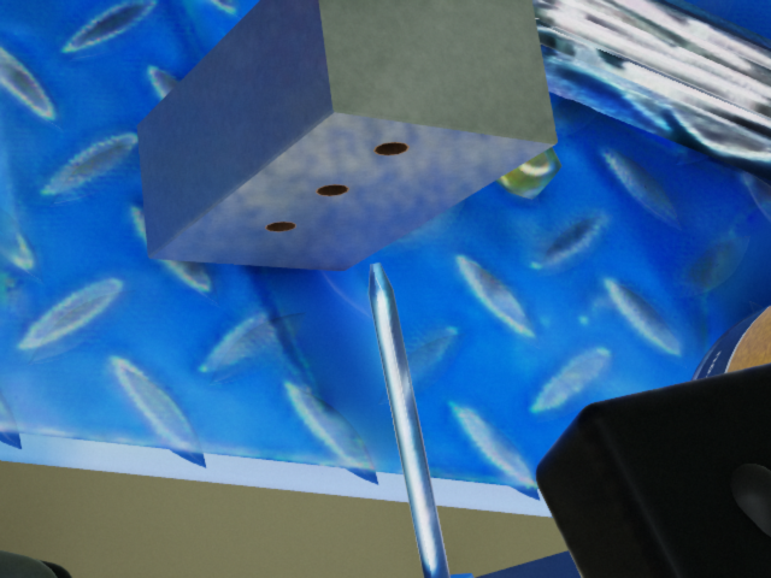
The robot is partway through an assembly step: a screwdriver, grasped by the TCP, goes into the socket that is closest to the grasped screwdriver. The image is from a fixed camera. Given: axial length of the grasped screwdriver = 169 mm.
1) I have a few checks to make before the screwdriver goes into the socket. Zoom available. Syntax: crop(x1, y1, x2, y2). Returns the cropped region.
crop(230, 130, 520, 420)
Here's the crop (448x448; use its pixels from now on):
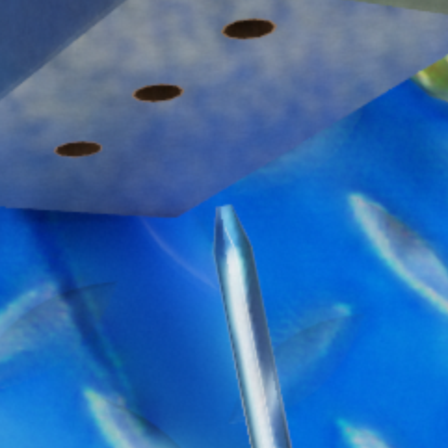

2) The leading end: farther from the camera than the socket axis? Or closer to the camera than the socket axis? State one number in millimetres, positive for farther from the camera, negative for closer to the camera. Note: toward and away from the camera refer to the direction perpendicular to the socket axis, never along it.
1.1

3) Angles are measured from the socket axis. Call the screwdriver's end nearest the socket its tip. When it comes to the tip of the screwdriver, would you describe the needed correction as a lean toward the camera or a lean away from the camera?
Away

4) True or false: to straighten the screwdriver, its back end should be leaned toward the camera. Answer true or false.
true

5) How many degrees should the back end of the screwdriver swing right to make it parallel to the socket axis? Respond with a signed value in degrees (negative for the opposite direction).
-4

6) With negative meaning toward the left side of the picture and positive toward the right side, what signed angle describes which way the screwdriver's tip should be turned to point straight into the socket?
+4°
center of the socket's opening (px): [158, 93]
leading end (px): [223, 206]
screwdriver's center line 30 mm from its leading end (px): [264, 409]
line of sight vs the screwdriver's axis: 84°
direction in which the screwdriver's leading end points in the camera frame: [-0.20, -0.98, 0.08]
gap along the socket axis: 18.2 mm
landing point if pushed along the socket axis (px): [207, 89]
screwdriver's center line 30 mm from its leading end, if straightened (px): [251, 407]
